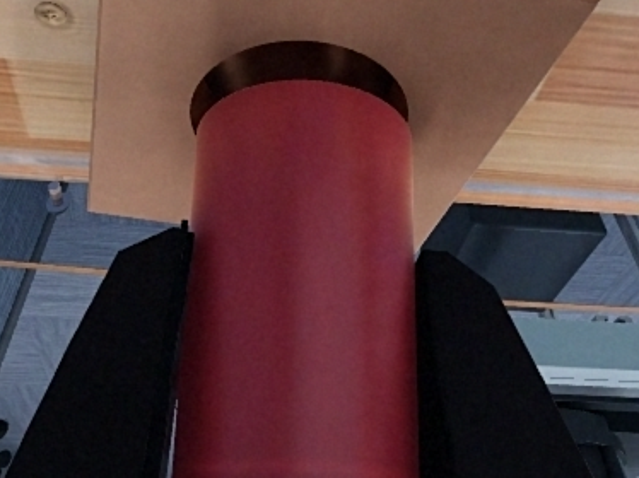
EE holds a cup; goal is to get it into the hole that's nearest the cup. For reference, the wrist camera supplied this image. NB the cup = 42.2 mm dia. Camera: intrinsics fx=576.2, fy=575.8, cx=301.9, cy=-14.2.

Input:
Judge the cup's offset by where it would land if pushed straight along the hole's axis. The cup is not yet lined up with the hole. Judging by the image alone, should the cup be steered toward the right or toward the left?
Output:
Toward the left
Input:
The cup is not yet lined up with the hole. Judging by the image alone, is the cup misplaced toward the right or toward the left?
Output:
Toward the right
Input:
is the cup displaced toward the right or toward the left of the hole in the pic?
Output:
toward the right
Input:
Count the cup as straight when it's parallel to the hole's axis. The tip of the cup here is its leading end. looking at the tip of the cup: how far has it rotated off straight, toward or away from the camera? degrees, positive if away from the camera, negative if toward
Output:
-6°
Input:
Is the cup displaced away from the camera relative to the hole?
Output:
Yes
